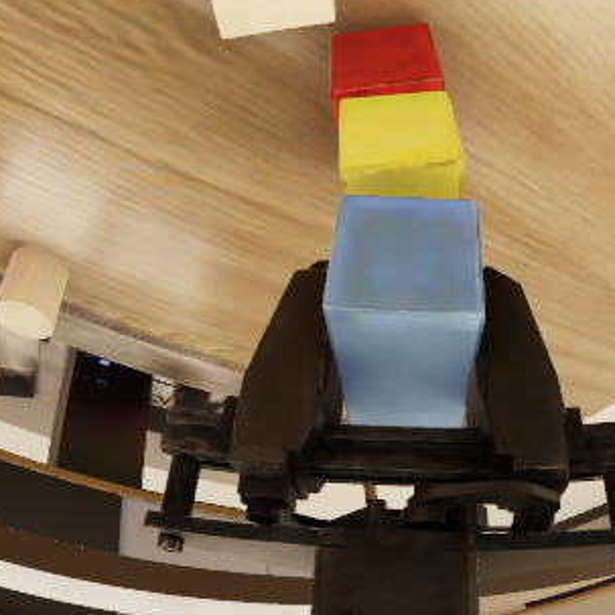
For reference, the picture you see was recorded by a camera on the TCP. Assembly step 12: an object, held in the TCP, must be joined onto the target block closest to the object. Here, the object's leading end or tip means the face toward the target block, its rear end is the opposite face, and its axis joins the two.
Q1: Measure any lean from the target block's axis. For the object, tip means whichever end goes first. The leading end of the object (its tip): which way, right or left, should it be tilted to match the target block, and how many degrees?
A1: Left, 9.3°
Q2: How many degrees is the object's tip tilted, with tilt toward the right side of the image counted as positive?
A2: 9.3°
